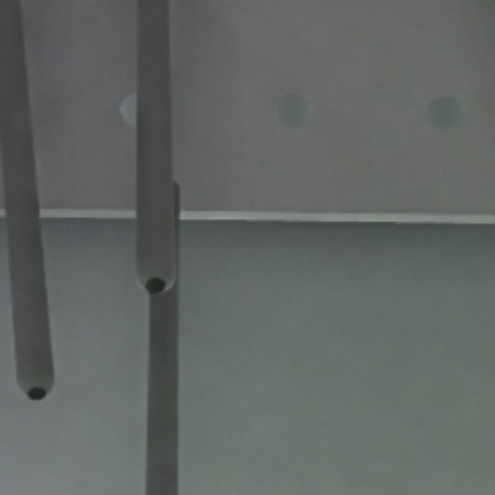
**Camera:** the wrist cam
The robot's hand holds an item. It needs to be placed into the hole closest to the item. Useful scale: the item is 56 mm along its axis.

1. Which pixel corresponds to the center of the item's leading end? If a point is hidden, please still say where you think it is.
(165, 183)
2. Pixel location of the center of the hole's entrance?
(140, 109)
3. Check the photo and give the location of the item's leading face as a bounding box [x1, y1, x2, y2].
[151, 172, 180, 193]
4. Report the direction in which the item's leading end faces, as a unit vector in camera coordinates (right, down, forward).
[0.05, -0.67, 0.74]
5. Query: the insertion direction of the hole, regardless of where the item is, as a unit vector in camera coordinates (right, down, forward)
[0.03, -0.56, 0.83]
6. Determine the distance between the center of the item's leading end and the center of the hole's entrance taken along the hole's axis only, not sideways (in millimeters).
13
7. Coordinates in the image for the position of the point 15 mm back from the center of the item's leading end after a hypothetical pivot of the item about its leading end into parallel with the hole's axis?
(168, 332)
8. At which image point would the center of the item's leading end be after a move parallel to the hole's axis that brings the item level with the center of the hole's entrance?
(164, 77)
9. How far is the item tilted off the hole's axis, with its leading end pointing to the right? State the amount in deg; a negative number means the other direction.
1
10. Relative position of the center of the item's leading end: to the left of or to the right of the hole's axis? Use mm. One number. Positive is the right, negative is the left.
2
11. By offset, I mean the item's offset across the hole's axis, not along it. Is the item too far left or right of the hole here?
right
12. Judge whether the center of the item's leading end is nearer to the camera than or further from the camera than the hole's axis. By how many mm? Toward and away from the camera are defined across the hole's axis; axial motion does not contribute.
2 mm nearer
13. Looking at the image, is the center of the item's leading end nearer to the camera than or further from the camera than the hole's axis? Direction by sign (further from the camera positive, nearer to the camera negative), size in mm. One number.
-2
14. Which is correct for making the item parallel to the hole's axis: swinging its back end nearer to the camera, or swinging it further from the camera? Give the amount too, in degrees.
8 deg nearer
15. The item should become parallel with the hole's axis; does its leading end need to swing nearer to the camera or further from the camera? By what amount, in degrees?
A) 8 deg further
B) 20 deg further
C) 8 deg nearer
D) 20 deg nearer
A
